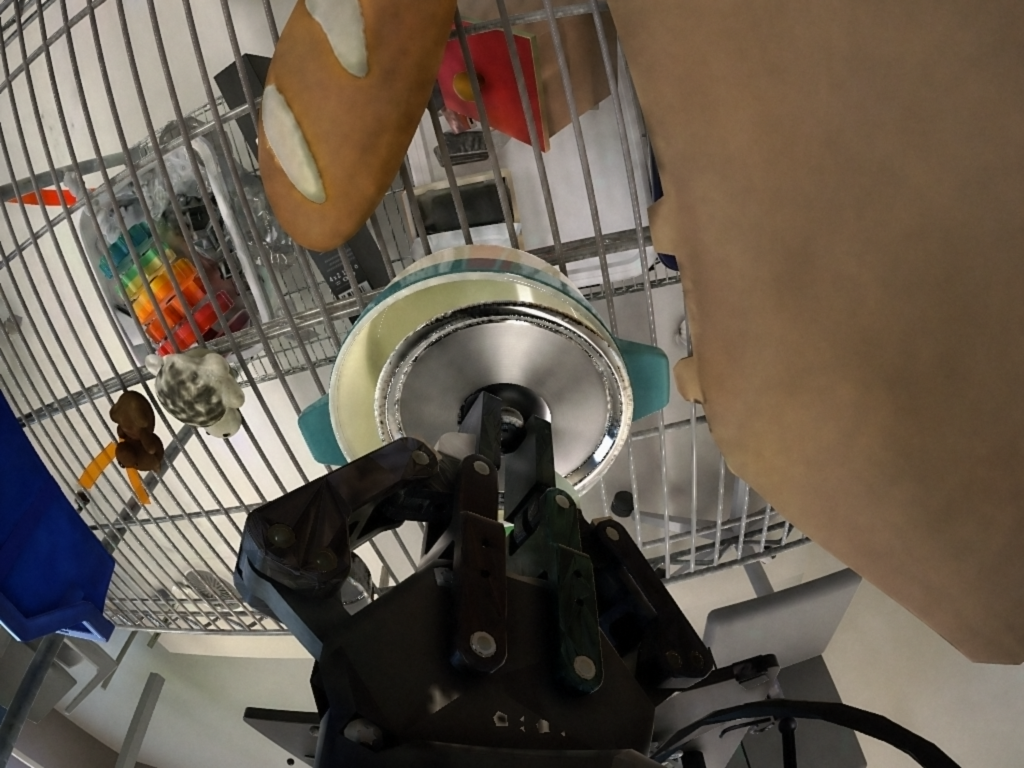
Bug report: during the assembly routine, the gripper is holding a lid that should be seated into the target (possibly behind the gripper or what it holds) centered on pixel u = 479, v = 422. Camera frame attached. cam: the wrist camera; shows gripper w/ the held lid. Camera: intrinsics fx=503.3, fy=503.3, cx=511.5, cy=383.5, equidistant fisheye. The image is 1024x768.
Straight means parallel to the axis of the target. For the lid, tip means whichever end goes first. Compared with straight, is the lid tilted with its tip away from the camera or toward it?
It's tilted with its tip toward the camera.

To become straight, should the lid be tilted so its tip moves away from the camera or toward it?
It should be tilted so its tip moves away from the camera.

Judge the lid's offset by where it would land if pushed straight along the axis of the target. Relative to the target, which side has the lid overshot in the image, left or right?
Right

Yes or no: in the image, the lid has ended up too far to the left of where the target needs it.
No

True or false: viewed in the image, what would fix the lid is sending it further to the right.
False

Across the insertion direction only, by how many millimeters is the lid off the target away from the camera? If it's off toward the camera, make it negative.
-8.1 mm
